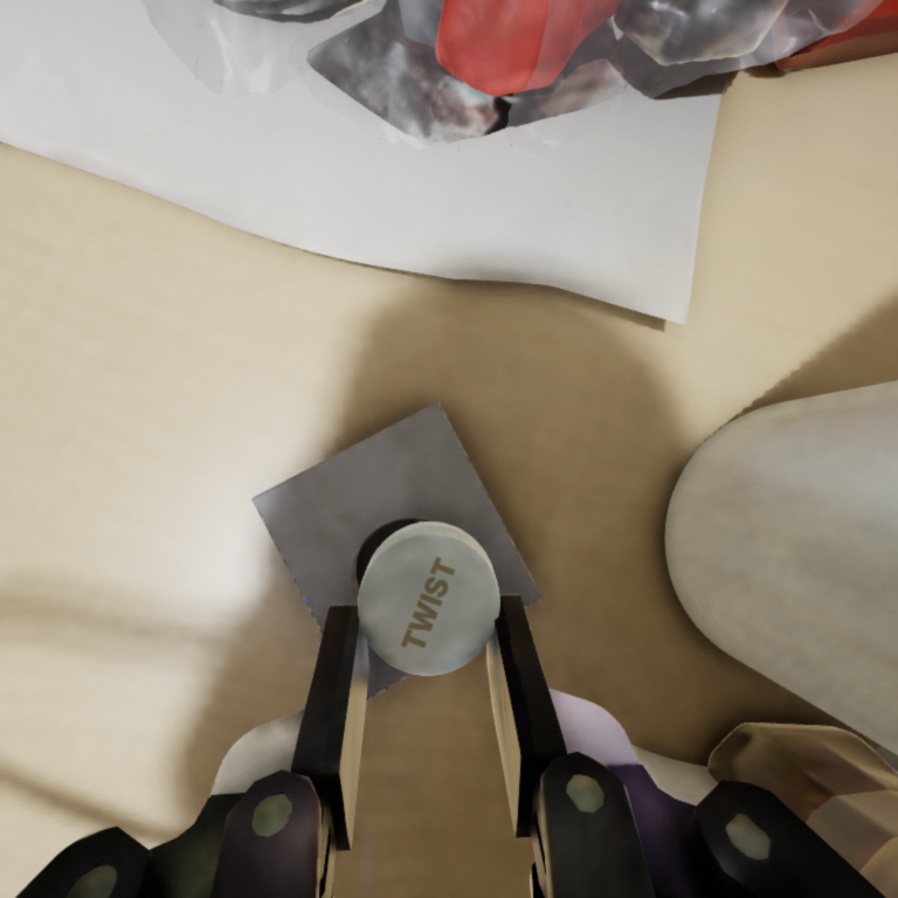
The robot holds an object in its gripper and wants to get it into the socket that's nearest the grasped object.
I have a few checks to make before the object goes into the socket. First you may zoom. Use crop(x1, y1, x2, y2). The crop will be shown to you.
crop(280, 400, 570, 690)
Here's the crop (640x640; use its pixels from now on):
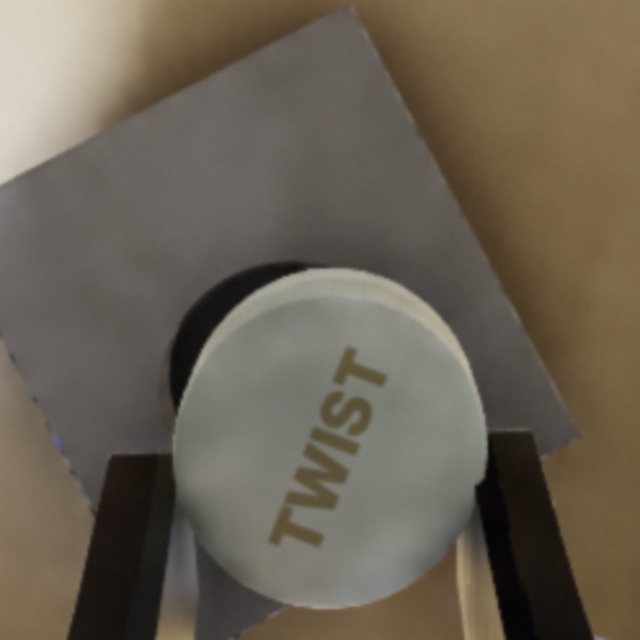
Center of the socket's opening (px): (288, 388)

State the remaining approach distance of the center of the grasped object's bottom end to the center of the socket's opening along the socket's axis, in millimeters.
Unclear from nearly end-on: roughly 6 to 21 mm. A side view would help.
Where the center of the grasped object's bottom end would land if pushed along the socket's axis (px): (326, 377)
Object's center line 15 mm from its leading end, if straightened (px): (338, 441)
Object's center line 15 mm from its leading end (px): (329, 437)
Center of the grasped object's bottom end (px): (331, 406)

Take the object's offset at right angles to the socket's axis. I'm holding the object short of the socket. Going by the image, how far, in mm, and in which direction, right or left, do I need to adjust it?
4.9 mm, left

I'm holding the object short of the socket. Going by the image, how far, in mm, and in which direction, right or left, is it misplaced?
4.9 mm, right
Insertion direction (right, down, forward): [-0.09, 0.06, 0.99]

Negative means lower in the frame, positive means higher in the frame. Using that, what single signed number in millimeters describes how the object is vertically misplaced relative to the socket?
+1.3 mm

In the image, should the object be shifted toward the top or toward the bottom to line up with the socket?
Toward the bottom

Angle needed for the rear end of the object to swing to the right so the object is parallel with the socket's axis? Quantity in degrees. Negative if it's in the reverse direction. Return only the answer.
3

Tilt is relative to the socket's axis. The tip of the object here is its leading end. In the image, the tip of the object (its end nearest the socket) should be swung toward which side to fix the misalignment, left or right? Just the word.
left
